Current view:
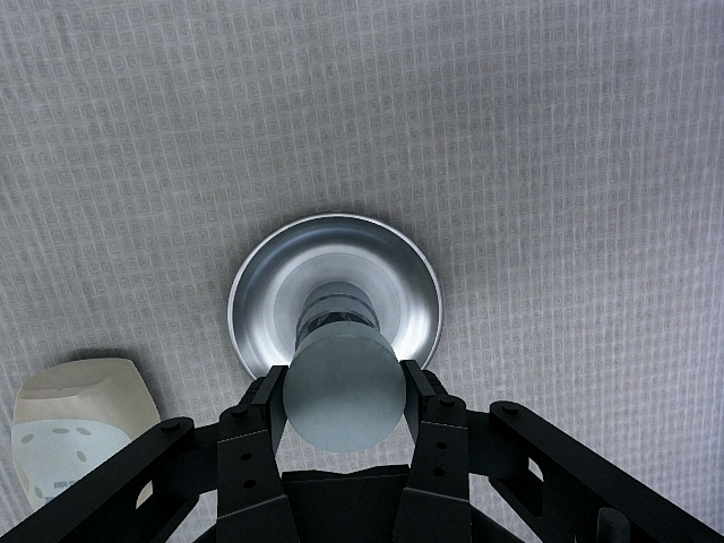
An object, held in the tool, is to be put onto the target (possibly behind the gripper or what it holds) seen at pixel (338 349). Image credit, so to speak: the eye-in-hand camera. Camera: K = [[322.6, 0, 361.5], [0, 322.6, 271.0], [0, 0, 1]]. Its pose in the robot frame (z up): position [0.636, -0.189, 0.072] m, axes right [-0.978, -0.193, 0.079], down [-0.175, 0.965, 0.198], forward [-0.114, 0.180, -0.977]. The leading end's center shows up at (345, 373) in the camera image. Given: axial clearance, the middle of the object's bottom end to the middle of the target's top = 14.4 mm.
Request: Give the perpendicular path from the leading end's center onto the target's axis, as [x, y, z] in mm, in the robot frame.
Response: [3.9, -5.0, 0.0]
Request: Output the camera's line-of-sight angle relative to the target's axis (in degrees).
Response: 25 deg
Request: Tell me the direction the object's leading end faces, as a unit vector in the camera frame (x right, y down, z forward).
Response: [-0.06, -0.10, 0.99]
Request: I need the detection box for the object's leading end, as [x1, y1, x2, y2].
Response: [291, 321, 398, 424]
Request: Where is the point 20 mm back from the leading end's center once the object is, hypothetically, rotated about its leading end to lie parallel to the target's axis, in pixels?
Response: (346, 397)
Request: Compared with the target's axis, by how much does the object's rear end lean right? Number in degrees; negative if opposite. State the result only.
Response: -1
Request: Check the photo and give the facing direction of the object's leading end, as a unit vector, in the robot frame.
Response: [-0.04, 0.10, -0.99]
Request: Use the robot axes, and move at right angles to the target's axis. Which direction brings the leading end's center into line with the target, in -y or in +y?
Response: -y
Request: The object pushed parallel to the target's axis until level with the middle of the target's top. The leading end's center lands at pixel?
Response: (344, 359)
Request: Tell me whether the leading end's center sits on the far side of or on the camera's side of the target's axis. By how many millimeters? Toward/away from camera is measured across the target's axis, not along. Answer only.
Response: far side, 5.7 mm
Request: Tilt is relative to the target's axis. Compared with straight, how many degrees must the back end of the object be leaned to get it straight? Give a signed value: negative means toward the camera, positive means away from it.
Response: +6°
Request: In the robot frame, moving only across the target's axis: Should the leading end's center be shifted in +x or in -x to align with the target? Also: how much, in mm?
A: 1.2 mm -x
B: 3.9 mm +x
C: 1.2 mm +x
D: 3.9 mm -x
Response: B
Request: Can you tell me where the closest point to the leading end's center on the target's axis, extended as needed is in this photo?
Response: (339, 362)
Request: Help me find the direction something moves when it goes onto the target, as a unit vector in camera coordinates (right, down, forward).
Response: [-0.08, -0.20, 0.98]
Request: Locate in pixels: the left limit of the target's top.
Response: (294, 352)
